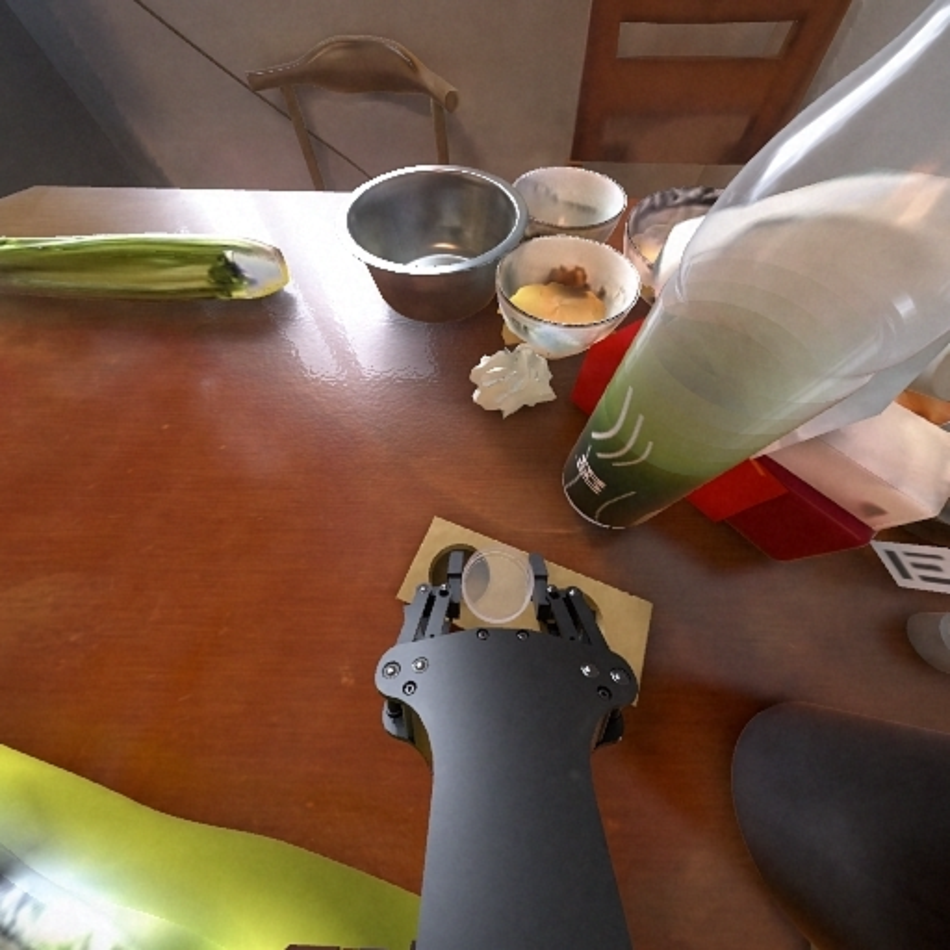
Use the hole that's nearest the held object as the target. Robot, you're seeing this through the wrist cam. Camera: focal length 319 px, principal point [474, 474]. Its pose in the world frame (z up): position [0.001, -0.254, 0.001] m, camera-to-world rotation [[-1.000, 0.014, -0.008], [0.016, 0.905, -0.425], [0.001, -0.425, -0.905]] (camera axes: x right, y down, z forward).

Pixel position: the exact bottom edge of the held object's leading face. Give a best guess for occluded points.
[496, 622]

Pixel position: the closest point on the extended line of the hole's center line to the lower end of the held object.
[457, 569]

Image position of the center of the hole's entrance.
[459, 574]

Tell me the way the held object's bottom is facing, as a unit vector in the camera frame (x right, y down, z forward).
[-0.01, 0.51, 0.86]

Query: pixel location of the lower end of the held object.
[495, 587]

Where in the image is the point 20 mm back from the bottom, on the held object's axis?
[498, 579]

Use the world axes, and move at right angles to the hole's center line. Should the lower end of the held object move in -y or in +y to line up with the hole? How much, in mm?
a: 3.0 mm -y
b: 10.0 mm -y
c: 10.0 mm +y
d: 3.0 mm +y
b

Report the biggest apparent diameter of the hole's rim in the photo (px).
64 px

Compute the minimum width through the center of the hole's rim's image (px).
61 px

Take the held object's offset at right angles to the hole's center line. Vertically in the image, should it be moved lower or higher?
Higher

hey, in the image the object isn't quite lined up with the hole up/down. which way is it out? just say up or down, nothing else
down

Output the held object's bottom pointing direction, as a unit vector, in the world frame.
[0.01, 0.09, -1.00]

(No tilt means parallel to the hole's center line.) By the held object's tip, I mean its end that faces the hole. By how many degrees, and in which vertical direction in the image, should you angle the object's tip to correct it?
5° up

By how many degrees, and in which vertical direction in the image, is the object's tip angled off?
5° down

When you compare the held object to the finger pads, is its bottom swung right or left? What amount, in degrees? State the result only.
Left, 1 degree

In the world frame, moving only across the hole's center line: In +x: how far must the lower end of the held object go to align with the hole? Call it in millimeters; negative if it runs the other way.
+20.9

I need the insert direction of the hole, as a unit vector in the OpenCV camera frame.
[0.00, 0.43, 0.90]

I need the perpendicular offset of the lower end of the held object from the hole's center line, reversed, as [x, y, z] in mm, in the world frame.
[20.9, -10.0, 0.0]

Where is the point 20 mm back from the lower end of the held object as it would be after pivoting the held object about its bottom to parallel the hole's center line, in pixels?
[498, 583]

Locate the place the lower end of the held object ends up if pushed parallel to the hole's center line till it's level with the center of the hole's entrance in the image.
[493, 590]

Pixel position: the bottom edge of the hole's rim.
[458, 607]

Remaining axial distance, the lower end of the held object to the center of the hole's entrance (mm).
Unclear from nearly end-on: probably 8 to 30 mm. A side view would settle it.
